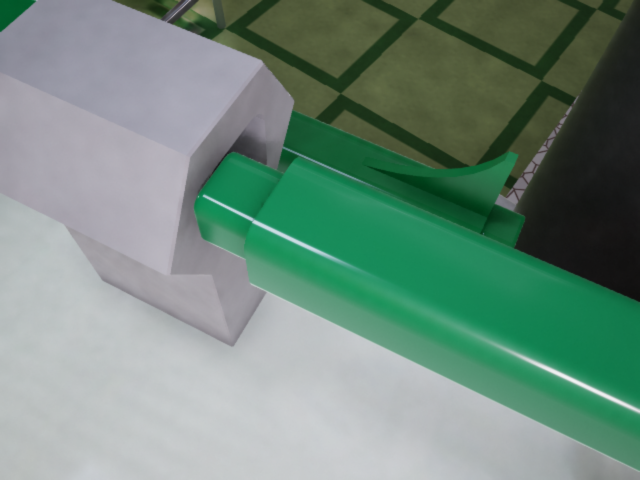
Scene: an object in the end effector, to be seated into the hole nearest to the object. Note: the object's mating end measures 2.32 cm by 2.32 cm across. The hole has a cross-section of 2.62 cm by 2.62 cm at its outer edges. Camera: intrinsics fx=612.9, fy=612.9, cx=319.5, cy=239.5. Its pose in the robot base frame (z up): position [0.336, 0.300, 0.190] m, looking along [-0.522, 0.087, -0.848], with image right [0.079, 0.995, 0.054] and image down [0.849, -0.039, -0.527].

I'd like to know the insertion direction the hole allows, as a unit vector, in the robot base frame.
[-0.52, -0.85, 0.00]
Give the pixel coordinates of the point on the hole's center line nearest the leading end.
x=246, y=183
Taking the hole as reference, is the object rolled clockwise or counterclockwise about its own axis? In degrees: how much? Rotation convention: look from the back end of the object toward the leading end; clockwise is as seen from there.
Counterclockwise, 1 degree
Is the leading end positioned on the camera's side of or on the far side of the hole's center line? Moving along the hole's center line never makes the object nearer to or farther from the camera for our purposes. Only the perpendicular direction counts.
Camera's side
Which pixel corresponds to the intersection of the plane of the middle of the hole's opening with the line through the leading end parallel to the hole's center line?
x=207, y=190
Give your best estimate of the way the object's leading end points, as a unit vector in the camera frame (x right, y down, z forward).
[-0.89, -0.41, 0.20]
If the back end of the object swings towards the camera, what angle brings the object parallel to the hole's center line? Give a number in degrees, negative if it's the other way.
0
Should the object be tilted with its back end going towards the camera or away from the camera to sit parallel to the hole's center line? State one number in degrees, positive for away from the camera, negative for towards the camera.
0
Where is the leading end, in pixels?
x=216, y=195
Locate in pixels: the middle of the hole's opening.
x=238, y=179
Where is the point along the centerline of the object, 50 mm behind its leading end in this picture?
x=440, y=297
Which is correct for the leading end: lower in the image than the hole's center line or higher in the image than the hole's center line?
Lower
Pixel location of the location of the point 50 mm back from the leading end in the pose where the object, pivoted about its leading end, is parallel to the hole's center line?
x=440, y=297
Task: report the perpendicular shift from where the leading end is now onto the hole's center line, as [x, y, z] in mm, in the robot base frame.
[-9.8, 5.9, -9.3]
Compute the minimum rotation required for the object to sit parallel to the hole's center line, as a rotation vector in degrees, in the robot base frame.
[0, 0, 0]
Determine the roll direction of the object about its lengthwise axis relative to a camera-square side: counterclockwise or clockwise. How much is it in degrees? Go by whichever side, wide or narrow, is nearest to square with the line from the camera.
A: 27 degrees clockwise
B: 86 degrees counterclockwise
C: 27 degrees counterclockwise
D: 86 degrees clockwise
A
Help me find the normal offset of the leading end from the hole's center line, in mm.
14.7 mm
